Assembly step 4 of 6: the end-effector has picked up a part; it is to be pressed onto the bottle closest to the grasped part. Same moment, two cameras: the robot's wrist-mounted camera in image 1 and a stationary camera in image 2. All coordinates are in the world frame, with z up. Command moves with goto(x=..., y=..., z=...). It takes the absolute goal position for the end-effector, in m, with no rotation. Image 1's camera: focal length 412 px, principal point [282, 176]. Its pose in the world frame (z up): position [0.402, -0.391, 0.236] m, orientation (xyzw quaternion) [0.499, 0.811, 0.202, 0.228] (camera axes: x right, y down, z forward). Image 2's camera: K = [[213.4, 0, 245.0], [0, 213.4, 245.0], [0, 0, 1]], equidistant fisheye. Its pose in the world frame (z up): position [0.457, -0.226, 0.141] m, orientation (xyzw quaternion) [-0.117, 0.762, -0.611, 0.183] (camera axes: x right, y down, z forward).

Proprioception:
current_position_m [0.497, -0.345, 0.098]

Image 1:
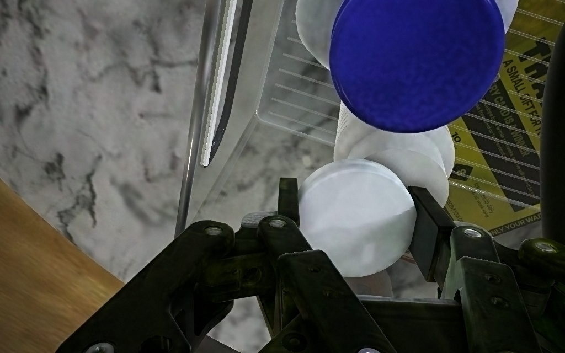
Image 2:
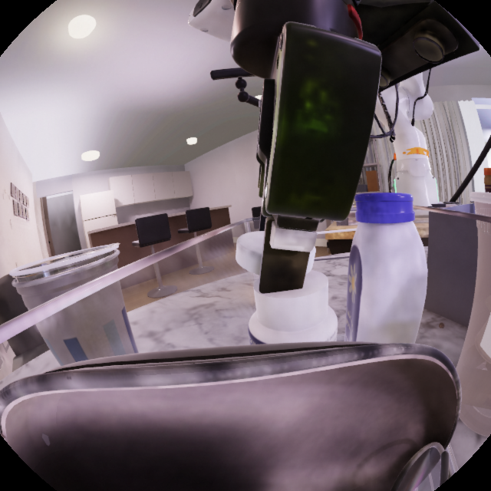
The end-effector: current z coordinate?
0.098 m
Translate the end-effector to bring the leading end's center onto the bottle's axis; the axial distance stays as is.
goto(x=0.485, y=-0.332, z=0.098)
